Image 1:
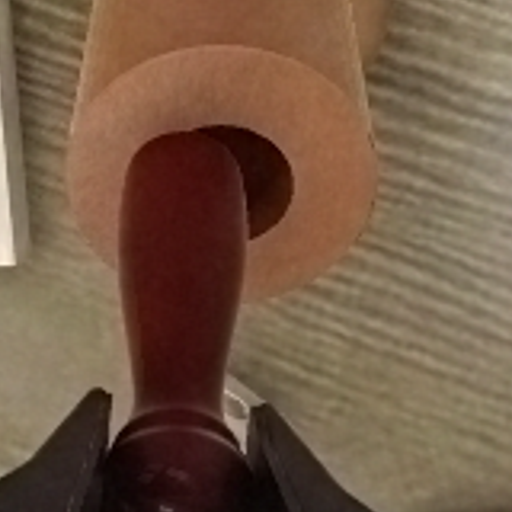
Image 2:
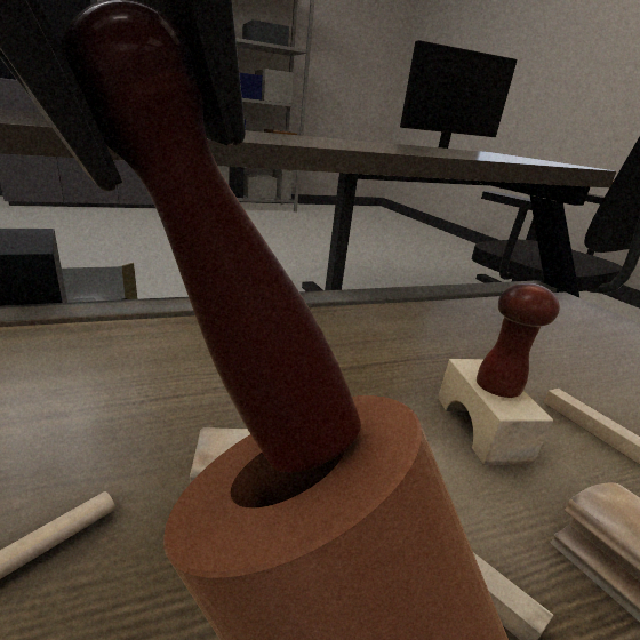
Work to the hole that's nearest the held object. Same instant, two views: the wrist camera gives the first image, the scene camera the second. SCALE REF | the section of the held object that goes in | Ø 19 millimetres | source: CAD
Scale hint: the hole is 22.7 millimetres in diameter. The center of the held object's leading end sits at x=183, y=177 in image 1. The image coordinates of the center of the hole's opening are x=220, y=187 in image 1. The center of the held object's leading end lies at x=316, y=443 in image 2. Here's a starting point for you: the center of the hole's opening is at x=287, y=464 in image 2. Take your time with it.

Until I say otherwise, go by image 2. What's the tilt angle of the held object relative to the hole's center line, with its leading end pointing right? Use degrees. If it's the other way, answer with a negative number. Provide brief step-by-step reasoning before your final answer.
Leading end at x=316, y=443
50 mm back along its center line: x=179, y=166
If it were straight, that would be at x=181, y=165
The difference has a component of 2.0 px left
At about 6.7 px/mm, that's 2.0 / 6.7 = 0.3 mm
Its tail end leans asin(0.3 / 50) = 0° that way
Final answer: 0

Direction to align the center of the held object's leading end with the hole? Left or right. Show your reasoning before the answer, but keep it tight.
Leading end at x=316, y=443, hole at x=287, y=464
Gap along the axis ≈ 1.4 mm
Pushed straight in, it lands at x=319, y=450
Its miss has a component of 35.1 px right
Scale that way ≈ 5.6 px/mm
Offset = 35.1 / 5.6 = 6.3 mm
Final answer: Left

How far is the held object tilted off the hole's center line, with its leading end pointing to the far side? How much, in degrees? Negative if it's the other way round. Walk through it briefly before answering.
If it were straight, the held object would be seen about 65° from end-on
It's seen about 66° from end-on
Its tail end leans 66 - 65 = 1° to the far side, so its leading end points to the near side
Final answer: -1

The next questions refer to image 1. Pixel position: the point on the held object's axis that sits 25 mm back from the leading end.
x=179, y=281

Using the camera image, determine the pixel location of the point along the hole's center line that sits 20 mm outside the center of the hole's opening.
x=220, y=267

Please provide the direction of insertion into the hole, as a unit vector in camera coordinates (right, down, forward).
[0.03, -0.64, 0.77]

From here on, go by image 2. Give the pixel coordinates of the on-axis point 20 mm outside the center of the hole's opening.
x=237, y=367

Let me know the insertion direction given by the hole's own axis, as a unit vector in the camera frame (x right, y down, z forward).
[0.41, 0.88, 0.25]

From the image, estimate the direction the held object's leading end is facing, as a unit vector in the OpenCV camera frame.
[0.42, 0.87, 0.25]

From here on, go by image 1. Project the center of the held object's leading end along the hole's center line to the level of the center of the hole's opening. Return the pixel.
x=183, y=172

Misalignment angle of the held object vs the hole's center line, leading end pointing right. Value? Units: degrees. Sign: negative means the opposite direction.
0

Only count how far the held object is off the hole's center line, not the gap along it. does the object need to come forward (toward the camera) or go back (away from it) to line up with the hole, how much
back, 2.6 mm

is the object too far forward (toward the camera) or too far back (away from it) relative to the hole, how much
too far forward, 2.6 mm
